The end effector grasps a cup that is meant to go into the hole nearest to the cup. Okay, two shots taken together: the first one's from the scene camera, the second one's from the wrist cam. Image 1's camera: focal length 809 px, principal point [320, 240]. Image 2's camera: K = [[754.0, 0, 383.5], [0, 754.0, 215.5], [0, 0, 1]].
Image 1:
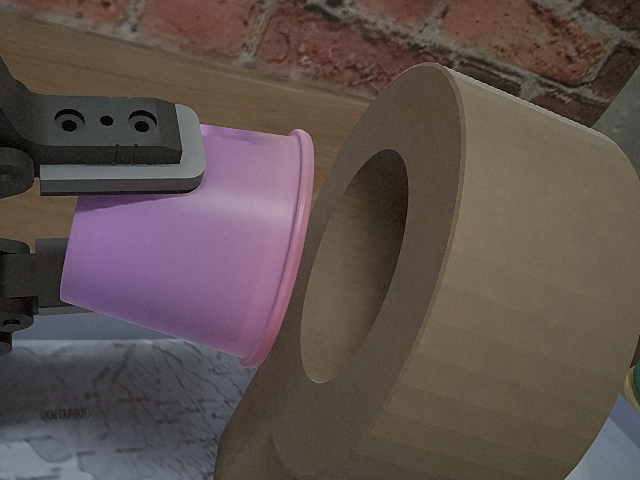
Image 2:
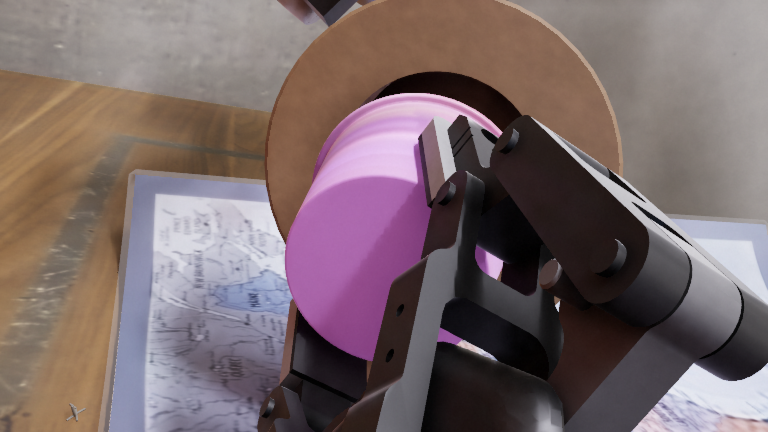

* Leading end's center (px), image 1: [278, 249]
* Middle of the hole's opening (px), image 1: [349, 264]
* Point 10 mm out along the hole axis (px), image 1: [316, 253]
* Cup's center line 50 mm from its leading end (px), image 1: [97, 208]
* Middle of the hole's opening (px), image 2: [436, 175]
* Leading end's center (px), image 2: [418, 199]
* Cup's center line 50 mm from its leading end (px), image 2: [387, 267]
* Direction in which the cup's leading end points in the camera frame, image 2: [0.20, -0.36, 0.91]
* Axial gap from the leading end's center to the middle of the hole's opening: 20.0 mm
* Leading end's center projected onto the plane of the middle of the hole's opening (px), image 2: [426, 185]
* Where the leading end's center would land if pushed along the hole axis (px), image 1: [342, 270]

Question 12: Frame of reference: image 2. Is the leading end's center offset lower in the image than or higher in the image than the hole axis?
Lower

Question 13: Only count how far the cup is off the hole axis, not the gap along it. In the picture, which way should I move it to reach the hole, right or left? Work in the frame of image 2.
right

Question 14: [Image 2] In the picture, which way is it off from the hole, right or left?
left

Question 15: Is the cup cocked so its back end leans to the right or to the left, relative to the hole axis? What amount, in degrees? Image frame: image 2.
Left, 1 degree

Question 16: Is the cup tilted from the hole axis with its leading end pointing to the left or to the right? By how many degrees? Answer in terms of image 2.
Right, 1 degree

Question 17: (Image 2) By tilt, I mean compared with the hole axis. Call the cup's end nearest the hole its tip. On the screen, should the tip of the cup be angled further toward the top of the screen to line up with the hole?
No

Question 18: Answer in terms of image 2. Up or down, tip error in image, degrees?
Up 6°

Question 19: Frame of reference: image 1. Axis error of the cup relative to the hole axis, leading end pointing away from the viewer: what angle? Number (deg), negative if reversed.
-3

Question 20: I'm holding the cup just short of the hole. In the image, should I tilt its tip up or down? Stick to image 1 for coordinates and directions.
Down

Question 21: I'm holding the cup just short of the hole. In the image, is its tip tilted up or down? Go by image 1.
Up
